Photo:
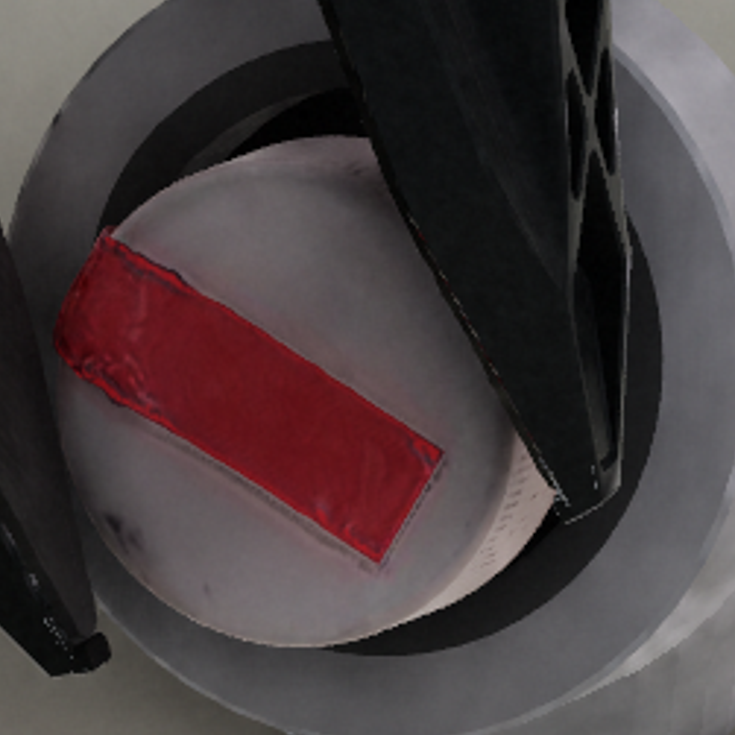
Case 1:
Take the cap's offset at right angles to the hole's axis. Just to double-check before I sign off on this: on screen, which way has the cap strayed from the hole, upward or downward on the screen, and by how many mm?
Downward, 2.0 mm
